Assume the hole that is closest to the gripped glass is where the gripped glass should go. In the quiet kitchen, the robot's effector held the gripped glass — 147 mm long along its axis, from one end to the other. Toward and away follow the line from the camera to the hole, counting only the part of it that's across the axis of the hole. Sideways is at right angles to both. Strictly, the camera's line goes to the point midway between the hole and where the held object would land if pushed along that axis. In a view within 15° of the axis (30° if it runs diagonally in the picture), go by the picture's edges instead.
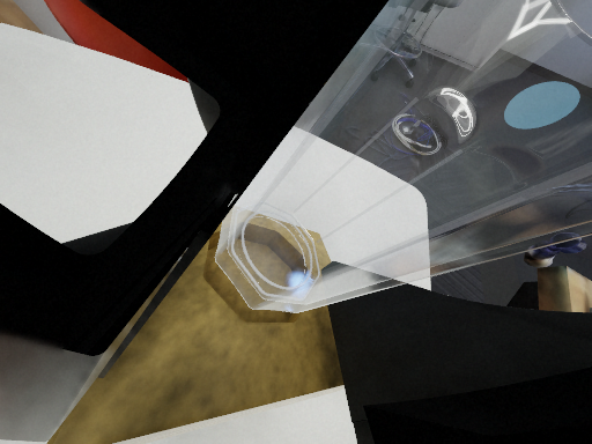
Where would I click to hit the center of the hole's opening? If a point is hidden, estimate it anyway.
[265, 264]

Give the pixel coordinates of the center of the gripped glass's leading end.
[273, 252]

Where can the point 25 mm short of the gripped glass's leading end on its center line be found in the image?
[300, 231]

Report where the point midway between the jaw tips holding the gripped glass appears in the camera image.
[284, 237]

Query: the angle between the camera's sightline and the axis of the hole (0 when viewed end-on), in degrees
45

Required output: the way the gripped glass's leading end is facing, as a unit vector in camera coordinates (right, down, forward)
[-0.64, 0.53, 0.55]

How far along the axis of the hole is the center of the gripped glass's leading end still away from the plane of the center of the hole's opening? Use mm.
12.1 mm

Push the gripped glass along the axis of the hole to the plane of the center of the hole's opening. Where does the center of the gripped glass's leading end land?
[264, 264]

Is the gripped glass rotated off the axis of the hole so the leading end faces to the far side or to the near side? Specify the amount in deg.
5 degrees to the far side

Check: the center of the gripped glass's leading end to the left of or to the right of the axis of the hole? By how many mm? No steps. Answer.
0.7 mm left

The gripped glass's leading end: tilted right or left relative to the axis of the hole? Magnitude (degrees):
11 degrees left

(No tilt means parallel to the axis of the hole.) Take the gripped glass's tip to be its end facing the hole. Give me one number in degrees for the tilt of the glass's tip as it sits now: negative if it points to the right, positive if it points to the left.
+11°
